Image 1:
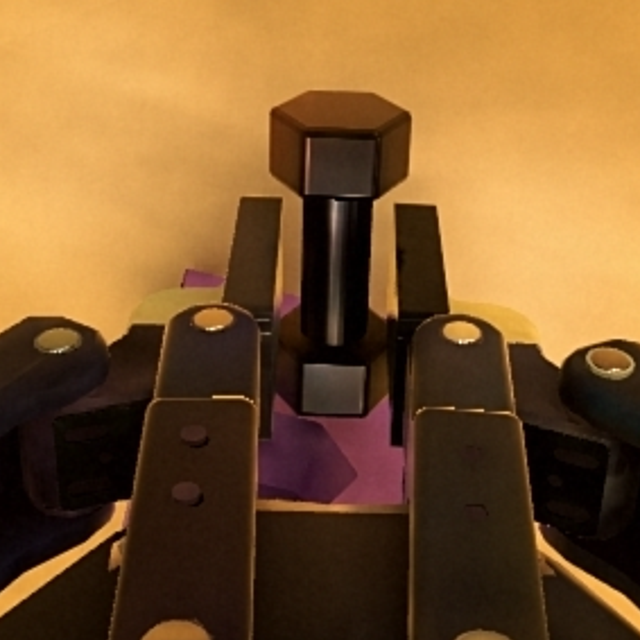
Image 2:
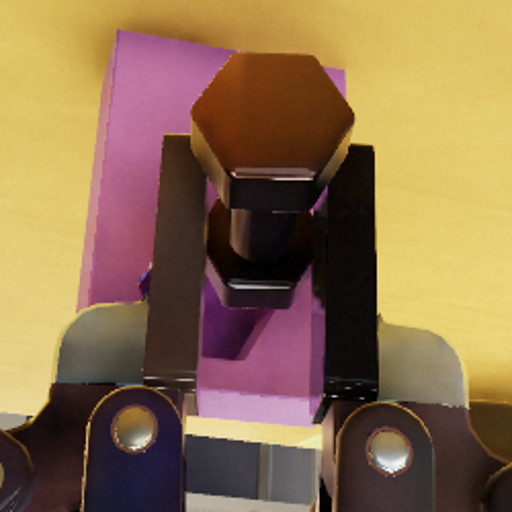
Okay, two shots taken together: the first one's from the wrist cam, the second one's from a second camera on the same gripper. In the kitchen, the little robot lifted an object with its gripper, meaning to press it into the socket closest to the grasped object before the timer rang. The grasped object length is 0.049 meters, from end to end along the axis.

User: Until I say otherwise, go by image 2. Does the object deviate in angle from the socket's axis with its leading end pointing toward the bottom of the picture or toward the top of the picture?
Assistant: down
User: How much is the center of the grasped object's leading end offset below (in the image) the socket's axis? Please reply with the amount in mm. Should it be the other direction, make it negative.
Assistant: -1.8
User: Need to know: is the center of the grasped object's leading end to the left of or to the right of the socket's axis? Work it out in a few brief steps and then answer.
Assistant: Leading end at [257, 260], socket at [210, 291]
Gap along the axis ≈ 13.8 mm
Pushed straight in, it lands at [236, 284]
Its miss has a component of 26.4 px to the right
Scale that way ≈ 5.18 px/mm
Offset = 26.4 / 5.18 = 5.1 mm
=> right
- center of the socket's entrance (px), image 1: [280, 456]
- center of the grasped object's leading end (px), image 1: [331, 390]
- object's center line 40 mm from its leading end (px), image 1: [339, 165]
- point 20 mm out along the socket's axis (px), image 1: [312, 360]
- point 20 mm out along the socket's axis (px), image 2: [239, 255]
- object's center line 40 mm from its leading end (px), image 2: [269, 145]
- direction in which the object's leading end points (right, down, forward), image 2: [0.00, 0.49, 0.87]
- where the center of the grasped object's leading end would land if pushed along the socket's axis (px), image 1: [308, 456]
